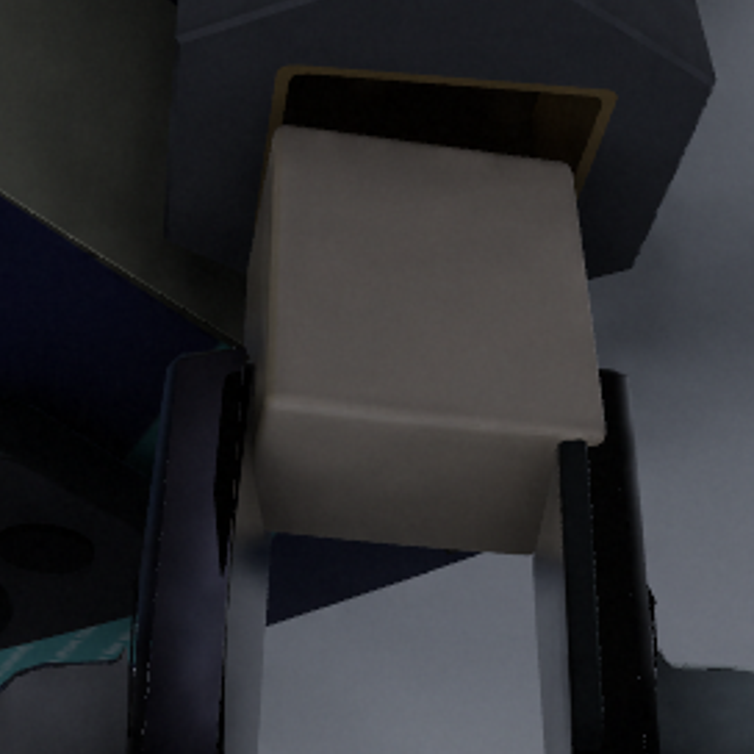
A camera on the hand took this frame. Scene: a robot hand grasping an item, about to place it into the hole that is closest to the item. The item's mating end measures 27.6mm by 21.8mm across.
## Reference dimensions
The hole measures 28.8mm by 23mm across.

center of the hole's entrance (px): [427, 168]
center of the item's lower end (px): [403, 215]
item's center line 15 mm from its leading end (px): [401, 348]
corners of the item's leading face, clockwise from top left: [274, 118], [574, 159], [515, 299], [247, 266]
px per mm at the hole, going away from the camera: 6.8
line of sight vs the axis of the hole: 49.7 deg
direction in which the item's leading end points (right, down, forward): [0.02, -0.73, 0.68]
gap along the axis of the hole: 4.3 mm
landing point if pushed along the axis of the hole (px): [401, 180]

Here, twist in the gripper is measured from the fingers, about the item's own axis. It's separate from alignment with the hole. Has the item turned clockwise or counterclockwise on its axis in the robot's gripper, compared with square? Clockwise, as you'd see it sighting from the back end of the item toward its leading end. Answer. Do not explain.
clockwise

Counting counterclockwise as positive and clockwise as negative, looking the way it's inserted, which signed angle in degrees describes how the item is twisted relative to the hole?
-1.7°

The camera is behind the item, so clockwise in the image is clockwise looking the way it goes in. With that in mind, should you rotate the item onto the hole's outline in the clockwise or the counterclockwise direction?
Rotate it in the counterclockwise direction.

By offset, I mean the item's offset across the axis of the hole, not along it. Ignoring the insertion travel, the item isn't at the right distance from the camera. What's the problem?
It's too far from the camera.

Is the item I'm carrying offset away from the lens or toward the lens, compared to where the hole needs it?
It's offset away from the lens.

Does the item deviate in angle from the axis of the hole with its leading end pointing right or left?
right

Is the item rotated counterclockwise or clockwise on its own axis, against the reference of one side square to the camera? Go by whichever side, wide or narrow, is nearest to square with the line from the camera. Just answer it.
clockwise
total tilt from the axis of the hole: 3.2 deg
